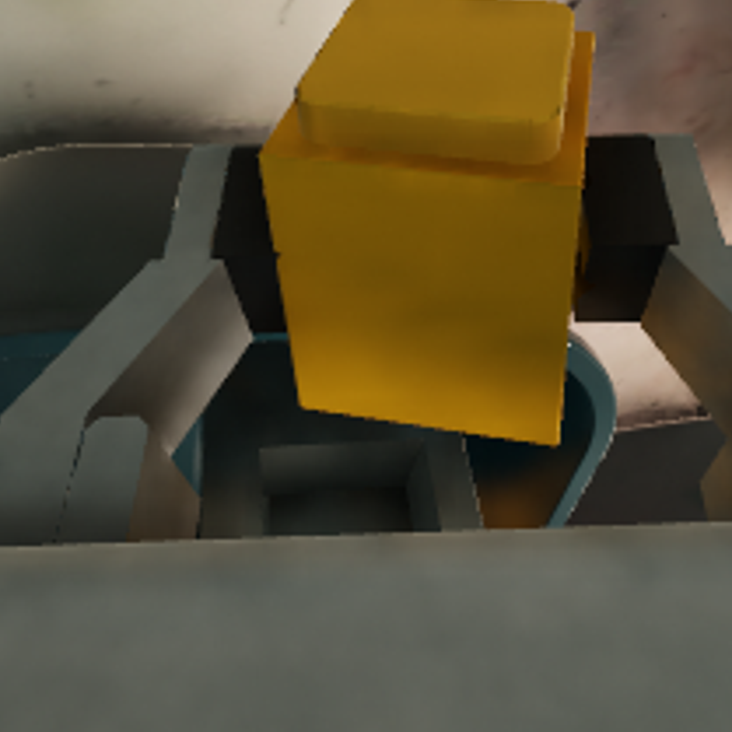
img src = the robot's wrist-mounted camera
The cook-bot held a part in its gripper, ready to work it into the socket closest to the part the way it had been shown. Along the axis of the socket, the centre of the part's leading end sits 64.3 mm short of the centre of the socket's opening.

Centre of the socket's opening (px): [353, 524]
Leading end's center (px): [449, 327]
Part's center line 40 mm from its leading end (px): [445, 70]
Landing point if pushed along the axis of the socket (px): [365, 561]
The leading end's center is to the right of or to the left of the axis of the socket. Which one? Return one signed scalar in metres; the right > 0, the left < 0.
0.0041
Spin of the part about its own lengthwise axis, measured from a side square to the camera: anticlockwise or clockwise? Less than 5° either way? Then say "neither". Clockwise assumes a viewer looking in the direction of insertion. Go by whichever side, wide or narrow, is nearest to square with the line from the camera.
Clockwise
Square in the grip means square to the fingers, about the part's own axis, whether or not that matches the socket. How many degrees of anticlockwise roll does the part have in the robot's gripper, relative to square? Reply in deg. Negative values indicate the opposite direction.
-12
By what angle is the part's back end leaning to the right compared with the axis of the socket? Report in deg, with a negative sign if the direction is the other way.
-15
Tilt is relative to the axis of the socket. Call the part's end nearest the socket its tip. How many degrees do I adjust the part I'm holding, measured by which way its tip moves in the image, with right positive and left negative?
-15°
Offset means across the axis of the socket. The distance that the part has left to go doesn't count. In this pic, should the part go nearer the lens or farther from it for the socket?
Farther
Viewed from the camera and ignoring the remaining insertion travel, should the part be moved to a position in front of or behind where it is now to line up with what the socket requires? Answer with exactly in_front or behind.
behind
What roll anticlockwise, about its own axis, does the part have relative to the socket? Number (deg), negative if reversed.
-23
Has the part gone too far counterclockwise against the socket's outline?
No
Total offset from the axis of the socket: 0.0068 m
